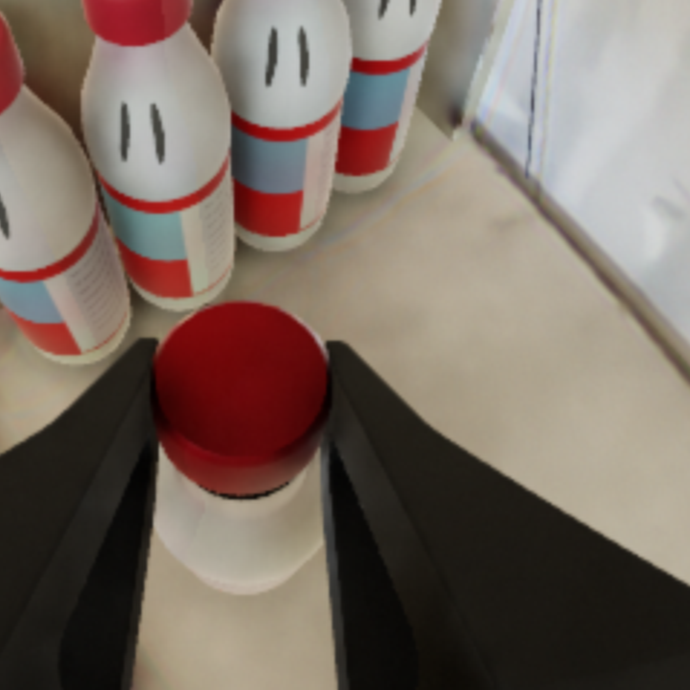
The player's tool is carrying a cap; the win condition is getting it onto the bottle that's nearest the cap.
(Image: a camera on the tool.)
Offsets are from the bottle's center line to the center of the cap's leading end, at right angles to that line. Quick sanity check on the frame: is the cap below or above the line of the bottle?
Above
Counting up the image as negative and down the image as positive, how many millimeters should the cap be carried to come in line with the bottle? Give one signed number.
+2.1 mm
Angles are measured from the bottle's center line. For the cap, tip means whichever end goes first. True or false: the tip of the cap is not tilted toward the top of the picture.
True
